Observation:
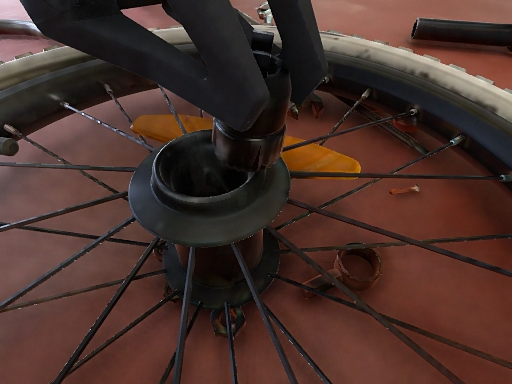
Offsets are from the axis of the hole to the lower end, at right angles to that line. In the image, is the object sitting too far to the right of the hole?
Yes
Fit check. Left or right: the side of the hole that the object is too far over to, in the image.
Right
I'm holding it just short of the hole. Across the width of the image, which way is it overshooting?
To the right.
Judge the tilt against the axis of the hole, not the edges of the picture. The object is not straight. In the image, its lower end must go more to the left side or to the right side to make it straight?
right
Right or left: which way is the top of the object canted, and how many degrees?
Right, 7 degrees
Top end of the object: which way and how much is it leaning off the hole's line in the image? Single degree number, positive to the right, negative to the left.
7°
